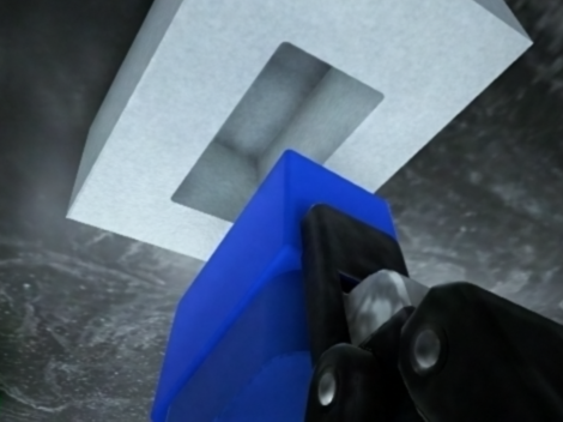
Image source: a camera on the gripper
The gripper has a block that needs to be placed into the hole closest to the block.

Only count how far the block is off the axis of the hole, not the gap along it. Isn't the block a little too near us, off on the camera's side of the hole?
No
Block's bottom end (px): (275, 258)
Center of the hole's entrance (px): (269, 151)
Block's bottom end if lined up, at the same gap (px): (274, 216)

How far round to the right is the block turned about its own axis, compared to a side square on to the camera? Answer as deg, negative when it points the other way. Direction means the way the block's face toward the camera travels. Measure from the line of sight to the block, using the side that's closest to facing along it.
29.5
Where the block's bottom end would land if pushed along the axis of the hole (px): (271, 194)

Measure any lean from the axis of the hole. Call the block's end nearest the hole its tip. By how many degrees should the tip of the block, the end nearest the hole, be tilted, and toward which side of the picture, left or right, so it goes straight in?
3.8° to the left
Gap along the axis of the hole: 24.4 mm

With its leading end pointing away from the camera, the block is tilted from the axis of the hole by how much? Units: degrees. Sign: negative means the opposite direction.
13.8

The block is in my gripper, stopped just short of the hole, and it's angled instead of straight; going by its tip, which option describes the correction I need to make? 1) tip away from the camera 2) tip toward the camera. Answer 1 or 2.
2
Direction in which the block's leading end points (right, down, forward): [0.01, -0.54, 0.84]
